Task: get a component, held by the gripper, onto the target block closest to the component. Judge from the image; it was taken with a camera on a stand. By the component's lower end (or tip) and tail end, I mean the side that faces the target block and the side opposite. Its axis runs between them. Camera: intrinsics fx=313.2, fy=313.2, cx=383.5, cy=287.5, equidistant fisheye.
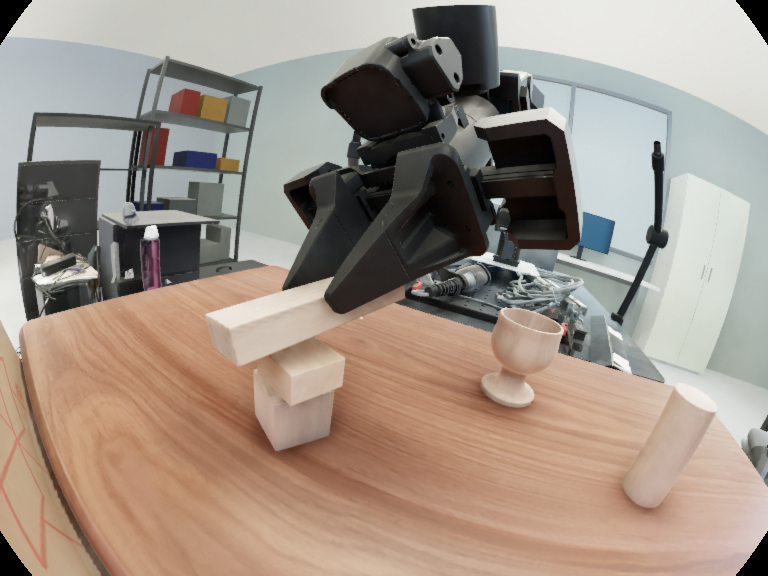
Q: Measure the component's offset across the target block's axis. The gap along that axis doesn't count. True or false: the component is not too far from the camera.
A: False
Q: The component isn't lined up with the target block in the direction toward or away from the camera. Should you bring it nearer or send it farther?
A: Nearer
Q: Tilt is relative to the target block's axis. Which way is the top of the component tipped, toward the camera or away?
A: away
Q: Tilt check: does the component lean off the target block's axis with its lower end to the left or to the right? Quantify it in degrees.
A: right, 15°
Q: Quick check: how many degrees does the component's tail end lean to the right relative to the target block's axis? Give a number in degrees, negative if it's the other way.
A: -15
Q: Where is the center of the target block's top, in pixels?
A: (300, 350)
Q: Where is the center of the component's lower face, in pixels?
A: (317, 321)
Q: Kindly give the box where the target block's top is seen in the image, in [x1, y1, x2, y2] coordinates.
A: [255, 331, 347, 376]
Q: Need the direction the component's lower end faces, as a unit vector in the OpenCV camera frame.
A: [0.10, 0.97, 0.23]
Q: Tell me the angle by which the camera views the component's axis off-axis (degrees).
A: 72°
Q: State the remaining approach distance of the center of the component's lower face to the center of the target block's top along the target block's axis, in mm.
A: 11.4 mm
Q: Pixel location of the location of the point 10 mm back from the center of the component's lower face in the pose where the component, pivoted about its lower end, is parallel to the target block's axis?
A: (319, 300)
